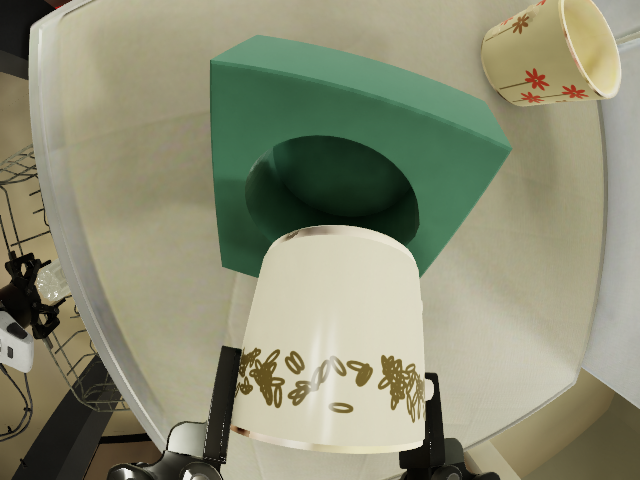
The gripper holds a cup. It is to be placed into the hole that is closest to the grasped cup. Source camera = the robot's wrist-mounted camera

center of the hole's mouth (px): [329, 214]
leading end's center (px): [341, 262]
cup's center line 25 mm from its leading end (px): [336, 322]
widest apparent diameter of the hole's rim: 178 px
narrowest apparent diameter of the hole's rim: 129 px
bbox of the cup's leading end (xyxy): [269, 221, 413, 289]
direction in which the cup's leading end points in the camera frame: [0.10, -0.86, 0.51]
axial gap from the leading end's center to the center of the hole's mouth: 6.1 mm
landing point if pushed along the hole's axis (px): [343, 251]
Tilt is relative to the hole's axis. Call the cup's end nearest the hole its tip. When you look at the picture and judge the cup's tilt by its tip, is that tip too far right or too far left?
The tip is too far left.
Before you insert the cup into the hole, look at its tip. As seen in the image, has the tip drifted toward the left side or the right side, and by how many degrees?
The left side, 7 degrees
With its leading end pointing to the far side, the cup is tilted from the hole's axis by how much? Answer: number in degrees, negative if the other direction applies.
-10
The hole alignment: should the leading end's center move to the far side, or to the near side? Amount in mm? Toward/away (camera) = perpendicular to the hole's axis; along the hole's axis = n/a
18.8 mm to the near side
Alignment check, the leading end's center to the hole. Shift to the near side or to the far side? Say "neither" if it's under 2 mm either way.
near side
